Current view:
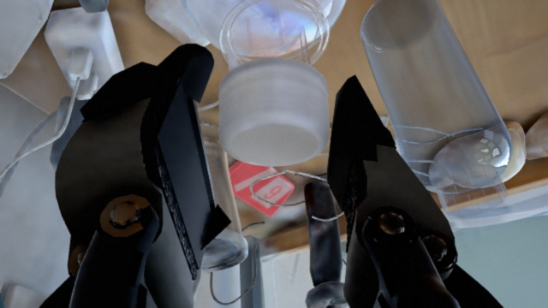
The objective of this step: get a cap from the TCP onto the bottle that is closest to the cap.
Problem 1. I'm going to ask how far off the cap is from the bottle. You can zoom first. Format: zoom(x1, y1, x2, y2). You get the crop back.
zoom(190, 10, 350, 170)
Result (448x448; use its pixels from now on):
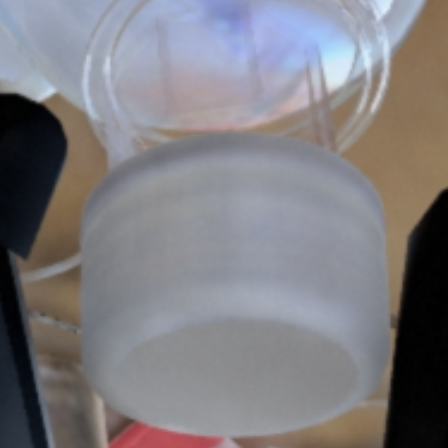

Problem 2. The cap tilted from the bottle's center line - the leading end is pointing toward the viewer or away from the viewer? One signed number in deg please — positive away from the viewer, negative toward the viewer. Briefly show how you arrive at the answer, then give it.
Leading end at (232,224)
10 mm back along its center line: (234,311)
If it were straight, that would be at (242,300)
The difference has a component of 11.1 px away from the viewer
At about 6.74 px/mm, that's 11.1 / 6.74 = 1.6 mm
Its back end leans asin(1.6 / 10) = 9° that way, so its leading end points toward the viewer
Final answer: -9

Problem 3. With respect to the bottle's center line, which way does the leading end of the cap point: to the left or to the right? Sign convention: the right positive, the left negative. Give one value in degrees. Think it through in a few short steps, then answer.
Leading end at (232,224)
10 mm back along its center line: (234,311)
If it were straight, that would be at (242,300)
The difference has a component of 8.9 px to the left
At about 10.51 px/mm, that's 8.9 / 10.51 = 0.8 mm
Its back end leans asin(0.8 / 10) = 5° that way, so its leading end points to the right
Final answer: 5

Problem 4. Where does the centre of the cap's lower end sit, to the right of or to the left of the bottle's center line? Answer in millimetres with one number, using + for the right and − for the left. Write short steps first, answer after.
Leading end at (232,224), bottle at (226,183)
Gap along the axis ≈ 5.8 mm
Pushed straight on, it lands at (227,182)
Its miss has a component of 0.9 px to the right
Scale that way ≈ 9.83 px/mm
Offset = 0.9 / 9.83 = 0.1 mm
Final answer: 0.1
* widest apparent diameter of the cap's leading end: 303 px
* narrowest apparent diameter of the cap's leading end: 170 px
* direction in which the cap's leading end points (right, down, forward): [-0.02, -0.90, 0.44]
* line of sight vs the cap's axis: 56°
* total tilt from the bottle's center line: 11°
